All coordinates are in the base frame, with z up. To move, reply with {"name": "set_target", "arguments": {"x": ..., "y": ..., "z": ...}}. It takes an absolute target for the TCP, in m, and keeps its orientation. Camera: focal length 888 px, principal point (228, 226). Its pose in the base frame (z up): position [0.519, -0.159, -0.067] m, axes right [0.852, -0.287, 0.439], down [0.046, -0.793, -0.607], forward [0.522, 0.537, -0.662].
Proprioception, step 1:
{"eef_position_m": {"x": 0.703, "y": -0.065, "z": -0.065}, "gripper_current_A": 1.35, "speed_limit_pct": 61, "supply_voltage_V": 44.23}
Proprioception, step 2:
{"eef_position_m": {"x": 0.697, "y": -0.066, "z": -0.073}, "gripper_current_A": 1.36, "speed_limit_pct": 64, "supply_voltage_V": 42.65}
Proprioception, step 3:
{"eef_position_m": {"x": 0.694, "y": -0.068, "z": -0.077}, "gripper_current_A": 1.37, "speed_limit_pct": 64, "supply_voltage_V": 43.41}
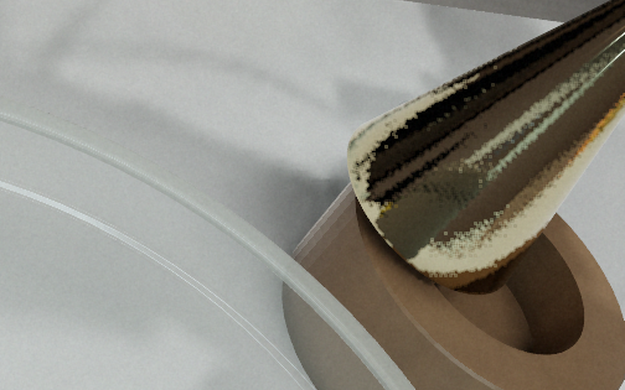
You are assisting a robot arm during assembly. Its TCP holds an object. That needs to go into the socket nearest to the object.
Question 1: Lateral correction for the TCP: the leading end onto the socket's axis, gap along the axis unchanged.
{"name": "set_target", "arguments": {"x": 0.710, "y": -0.083, "z": -0.077}}
